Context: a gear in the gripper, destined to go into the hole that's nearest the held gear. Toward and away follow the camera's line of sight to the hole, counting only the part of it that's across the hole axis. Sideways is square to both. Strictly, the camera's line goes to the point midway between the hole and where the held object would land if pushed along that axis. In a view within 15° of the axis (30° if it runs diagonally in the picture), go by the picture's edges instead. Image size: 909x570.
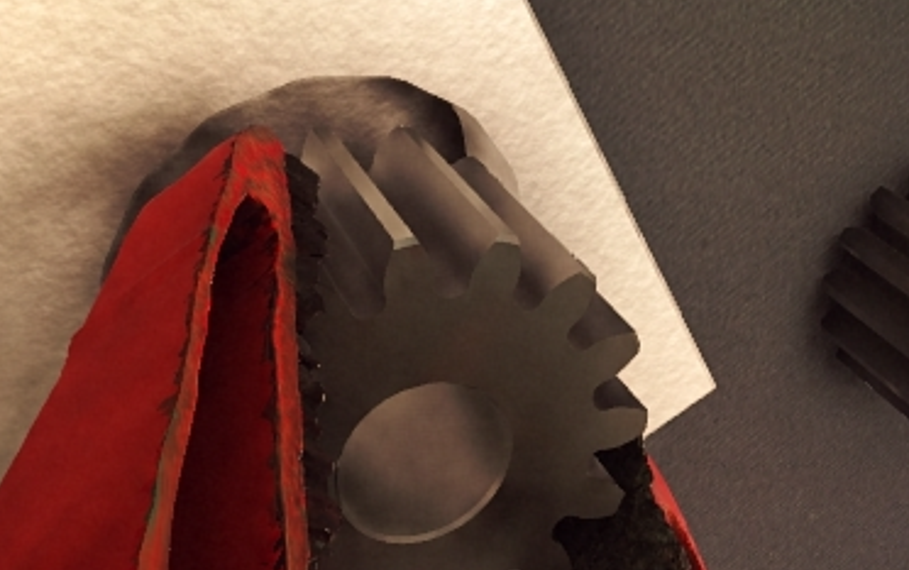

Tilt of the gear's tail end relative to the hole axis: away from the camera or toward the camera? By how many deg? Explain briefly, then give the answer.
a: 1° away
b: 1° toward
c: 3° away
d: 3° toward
If it were straight, the gear would be seen about 37° from end-on
It's seen about 34° from end-on
Its tail end leans 37 - 34 = 3° toward the camera, so its leading end points away from the camera
So: d
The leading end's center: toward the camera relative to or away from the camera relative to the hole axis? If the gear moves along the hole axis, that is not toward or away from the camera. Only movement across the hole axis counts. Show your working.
Leading end at (340, 317), hole at (324, 281)
Gap along the axis ≈ 2.5 mm
Pushed straight in, it lands at (332, 304)
Its miss has a component of 23.9 px away from the camera
Scale that way ≈ 7.97 px/mm
Offset = 23.9 / 7.97 = 3.0 mm
So: away
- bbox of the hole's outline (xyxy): [101, 76, 523, 462]
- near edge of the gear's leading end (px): (245, 153)
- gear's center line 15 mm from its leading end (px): (386, 397)
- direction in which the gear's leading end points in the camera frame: [-0.32, -0.34, 0.88]
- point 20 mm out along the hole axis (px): (390, 394)
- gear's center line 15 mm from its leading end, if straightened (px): (390, 403)
